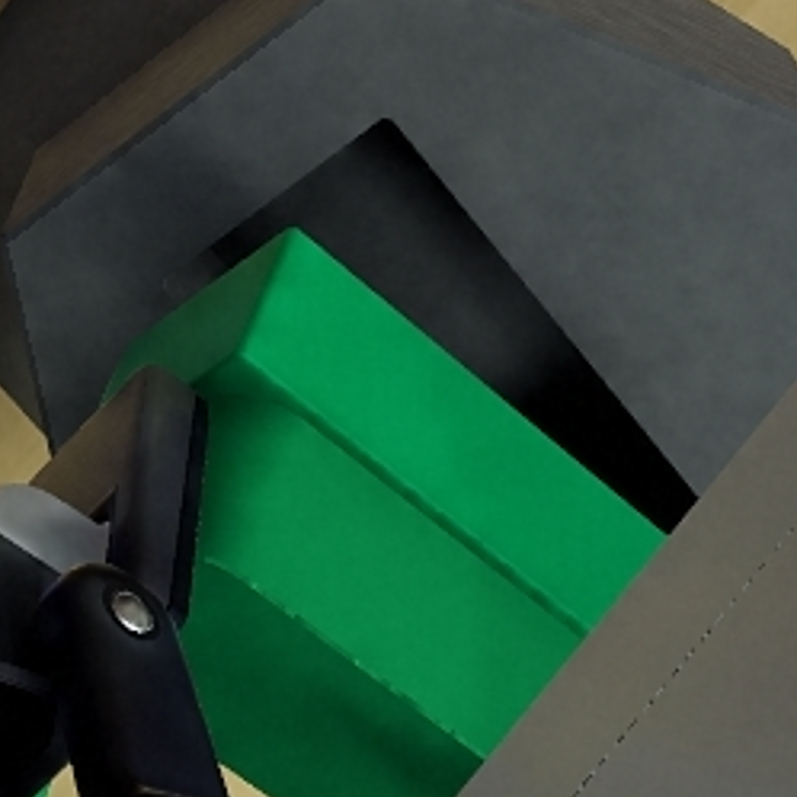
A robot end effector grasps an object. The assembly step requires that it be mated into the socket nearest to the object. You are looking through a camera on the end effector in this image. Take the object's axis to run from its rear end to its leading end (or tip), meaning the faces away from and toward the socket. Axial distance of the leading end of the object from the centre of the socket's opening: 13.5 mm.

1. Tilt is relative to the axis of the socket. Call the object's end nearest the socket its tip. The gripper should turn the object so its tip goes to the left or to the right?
So the tip goes to the left.
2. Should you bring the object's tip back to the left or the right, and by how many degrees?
The left, 16°
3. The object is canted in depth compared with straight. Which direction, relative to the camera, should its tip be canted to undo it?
Away from the camera
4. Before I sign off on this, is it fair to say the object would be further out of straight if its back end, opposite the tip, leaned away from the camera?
Yes
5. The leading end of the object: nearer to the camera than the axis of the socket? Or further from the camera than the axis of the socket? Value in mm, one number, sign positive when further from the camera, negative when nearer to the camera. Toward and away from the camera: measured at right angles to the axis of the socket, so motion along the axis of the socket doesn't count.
0
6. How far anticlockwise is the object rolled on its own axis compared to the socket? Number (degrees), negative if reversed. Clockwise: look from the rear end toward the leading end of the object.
+8
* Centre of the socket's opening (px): (443, 403)
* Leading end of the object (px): (415, 455)
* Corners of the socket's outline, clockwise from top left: (158, 283), (387, 114), (713, 515), (493, 656)
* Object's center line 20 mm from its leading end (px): (370, 592)
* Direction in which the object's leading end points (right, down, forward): [0.25, -0.70, 0.66]
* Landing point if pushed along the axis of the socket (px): (413, 402)
